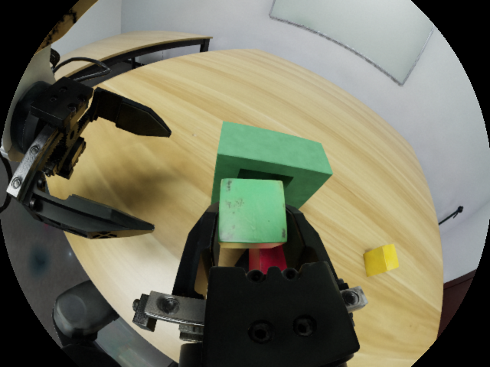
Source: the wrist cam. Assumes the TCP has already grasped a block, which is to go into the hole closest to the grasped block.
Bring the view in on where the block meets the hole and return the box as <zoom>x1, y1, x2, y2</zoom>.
<zoom>150, 120, 340, 310</zoom>
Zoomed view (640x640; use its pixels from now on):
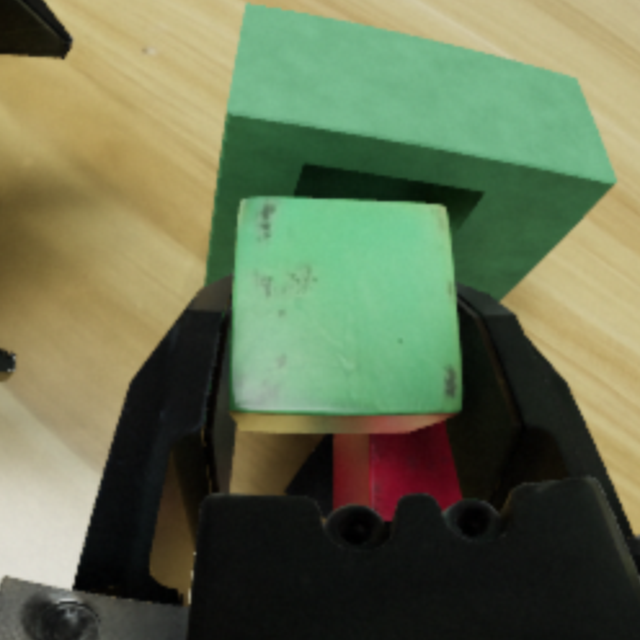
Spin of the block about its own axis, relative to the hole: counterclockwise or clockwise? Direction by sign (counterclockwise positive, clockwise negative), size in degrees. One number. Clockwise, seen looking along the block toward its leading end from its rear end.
+8
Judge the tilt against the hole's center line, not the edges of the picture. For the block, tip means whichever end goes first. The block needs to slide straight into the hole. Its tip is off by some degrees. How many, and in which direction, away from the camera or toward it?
9 degrees, toward the camera.
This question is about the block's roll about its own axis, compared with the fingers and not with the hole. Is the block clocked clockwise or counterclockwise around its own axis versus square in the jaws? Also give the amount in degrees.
2° clockwise
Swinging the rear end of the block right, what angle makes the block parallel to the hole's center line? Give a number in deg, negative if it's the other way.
0
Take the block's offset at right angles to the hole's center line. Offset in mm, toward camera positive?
18.0 mm
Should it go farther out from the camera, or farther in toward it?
Farther out from the camera, 18.0 mm.
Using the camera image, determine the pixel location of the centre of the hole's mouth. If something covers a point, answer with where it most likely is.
(371, 230)
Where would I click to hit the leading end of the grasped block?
(334, 240)
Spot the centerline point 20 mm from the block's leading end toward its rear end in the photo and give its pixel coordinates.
(335, 330)
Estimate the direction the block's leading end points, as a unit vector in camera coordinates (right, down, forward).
[0.00, -0.90, 0.44]
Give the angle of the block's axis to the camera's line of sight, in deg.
66
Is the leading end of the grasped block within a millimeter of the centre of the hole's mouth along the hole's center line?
No
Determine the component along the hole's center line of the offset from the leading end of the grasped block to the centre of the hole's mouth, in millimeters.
14.2
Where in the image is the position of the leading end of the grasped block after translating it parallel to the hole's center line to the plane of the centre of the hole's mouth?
(333, 188)
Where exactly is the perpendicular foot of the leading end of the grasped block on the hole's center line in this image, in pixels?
(374, 279)
